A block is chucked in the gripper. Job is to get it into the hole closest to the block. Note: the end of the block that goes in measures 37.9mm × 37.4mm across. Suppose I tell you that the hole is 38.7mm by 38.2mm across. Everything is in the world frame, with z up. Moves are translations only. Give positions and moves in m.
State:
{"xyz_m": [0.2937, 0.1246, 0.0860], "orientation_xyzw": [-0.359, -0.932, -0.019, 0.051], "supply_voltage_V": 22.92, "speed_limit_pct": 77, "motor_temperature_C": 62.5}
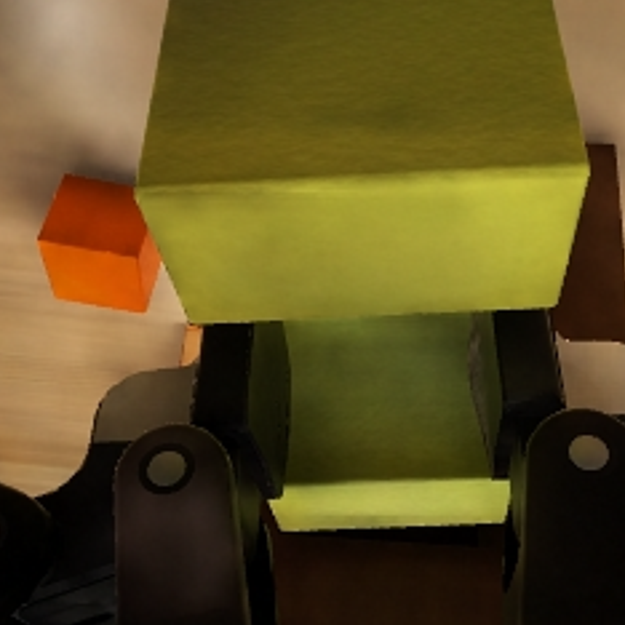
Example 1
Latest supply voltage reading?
22.92 V

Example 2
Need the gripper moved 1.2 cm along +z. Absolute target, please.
[0.2937, 0.1246, 0.0980]
